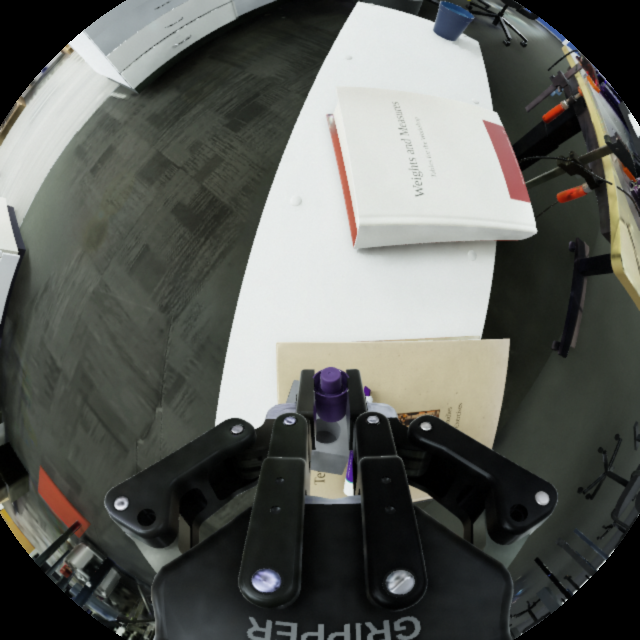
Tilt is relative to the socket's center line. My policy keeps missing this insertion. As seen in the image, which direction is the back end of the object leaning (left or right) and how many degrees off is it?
Left, 6 degrees
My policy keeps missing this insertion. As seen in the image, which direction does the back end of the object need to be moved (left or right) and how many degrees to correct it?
Right, 6 degrees
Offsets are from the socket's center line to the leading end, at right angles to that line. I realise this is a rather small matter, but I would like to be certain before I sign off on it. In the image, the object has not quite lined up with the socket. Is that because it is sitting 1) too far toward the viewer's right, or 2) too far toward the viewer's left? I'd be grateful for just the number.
1
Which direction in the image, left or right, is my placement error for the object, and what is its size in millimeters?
Right, 1.5 mm
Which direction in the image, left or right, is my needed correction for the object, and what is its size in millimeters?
Left, 1.5 mm
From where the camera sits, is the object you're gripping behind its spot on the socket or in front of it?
In front
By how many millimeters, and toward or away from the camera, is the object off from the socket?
5.4 mm toward the camera.
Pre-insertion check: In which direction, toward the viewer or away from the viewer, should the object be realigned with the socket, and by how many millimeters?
Away from the viewer, 5.4 mm
